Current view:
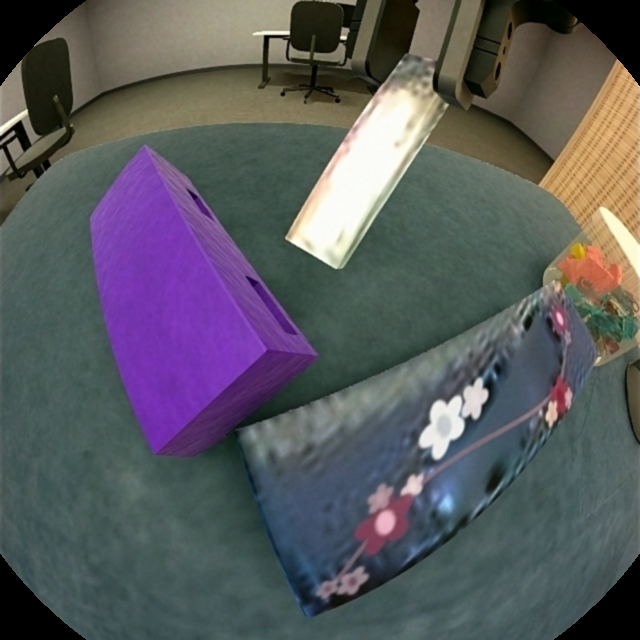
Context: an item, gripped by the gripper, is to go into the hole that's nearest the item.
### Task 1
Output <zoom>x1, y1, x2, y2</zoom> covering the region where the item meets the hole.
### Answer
<zoom>190, 10, 530, 350</zoom>
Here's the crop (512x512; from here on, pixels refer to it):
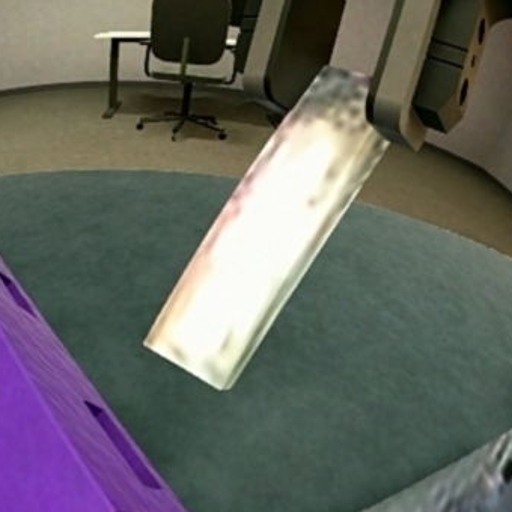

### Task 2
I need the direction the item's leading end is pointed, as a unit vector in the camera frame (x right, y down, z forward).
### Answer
[-0.50, 0.83, 0.25]

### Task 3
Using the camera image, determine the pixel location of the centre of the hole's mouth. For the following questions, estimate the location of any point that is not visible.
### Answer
[121, 443]

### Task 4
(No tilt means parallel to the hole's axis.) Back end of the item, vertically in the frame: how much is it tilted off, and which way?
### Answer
18°, up

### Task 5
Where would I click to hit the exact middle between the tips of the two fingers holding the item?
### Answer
[342, 89]

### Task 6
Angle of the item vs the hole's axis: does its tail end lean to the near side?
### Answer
Yes

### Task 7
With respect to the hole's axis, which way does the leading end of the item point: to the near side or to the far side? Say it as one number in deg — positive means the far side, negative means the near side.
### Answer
5

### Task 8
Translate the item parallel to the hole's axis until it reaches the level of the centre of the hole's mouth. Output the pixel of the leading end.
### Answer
[115, 435]

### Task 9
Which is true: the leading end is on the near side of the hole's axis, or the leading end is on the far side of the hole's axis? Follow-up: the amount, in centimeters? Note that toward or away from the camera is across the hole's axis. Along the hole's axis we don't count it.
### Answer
Far side, 0.12 cm

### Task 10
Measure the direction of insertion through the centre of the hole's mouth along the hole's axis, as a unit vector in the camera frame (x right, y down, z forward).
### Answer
[-0.74, 0.66, 0.13]

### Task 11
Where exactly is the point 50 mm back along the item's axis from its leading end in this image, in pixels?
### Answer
[311, 167]

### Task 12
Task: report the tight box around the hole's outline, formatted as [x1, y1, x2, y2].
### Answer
[84, 400, 160, 489]

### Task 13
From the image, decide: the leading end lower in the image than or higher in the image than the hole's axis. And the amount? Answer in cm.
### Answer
Higher, 0.21 cm

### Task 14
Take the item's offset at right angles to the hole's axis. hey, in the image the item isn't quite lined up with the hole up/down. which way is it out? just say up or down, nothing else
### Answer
up
